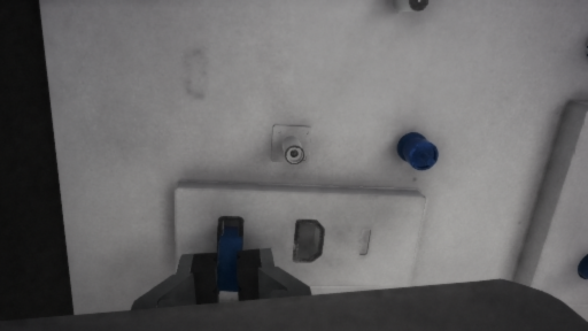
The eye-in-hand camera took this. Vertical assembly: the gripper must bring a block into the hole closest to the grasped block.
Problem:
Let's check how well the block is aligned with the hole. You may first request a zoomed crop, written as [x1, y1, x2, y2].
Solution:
[180, 180, 300, 300]
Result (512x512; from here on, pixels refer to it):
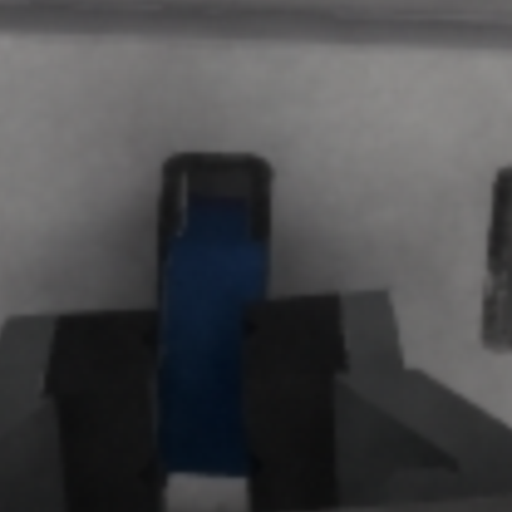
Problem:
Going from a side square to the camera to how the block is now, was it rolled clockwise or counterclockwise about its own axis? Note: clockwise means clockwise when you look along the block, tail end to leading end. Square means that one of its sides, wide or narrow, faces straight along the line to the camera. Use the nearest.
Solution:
clockwise
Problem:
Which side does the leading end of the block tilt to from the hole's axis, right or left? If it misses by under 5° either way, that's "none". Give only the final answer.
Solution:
none
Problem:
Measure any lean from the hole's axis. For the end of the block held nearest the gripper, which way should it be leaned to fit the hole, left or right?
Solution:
left
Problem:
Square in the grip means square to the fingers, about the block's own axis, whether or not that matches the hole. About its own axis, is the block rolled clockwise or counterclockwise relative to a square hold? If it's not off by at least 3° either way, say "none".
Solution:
clockwise
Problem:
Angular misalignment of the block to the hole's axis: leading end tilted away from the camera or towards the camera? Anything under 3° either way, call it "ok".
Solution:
towards
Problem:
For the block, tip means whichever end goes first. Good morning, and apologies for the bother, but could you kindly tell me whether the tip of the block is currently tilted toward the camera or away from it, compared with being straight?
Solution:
Toward
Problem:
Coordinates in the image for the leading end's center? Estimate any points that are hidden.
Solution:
(208, 265)
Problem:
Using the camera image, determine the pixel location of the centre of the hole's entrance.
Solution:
(213, 253)
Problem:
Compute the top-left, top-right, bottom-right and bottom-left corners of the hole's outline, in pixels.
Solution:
(179, 172), (251, 173), (246, 331), (176, 330)
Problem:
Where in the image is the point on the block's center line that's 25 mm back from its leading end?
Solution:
(204, 421)
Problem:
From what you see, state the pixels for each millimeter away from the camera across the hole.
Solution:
8.2
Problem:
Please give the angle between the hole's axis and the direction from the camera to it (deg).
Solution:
30°
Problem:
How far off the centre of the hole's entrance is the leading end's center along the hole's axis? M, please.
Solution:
0.0024 m
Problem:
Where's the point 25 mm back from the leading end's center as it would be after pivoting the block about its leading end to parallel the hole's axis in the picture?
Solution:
(197, 401)
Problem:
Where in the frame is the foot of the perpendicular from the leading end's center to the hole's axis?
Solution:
(212, 264)
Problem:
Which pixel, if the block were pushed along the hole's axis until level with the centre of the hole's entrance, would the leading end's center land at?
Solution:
(209, 254)
